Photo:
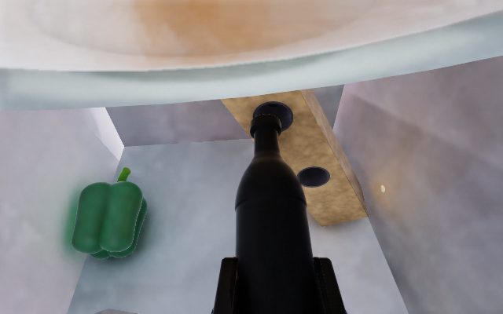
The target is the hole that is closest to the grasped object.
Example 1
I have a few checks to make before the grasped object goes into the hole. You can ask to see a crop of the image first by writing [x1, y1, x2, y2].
[220, 60, 370, 210]
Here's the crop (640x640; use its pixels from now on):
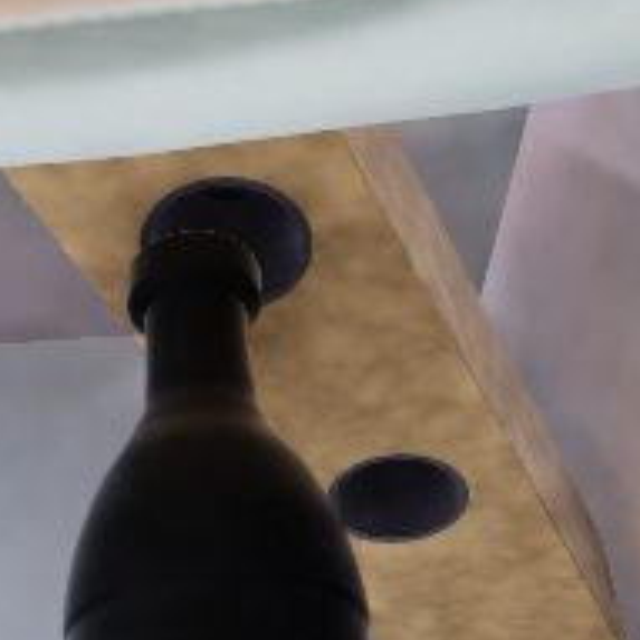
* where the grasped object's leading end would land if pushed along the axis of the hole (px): (193, 245)
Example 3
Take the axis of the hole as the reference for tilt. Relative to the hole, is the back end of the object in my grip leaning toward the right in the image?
Yes
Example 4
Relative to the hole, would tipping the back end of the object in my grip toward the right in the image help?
No
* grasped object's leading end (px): (192, 271)
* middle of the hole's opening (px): (225, 248)
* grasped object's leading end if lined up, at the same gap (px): (224, 274)
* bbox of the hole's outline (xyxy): [149, 185, 302, 305]
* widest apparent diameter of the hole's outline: 153 px
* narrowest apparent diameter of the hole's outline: 120 px
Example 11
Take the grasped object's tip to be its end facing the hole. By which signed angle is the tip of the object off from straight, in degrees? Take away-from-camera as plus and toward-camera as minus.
-9°
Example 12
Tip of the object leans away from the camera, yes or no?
No
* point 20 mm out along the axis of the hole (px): (222, 353)
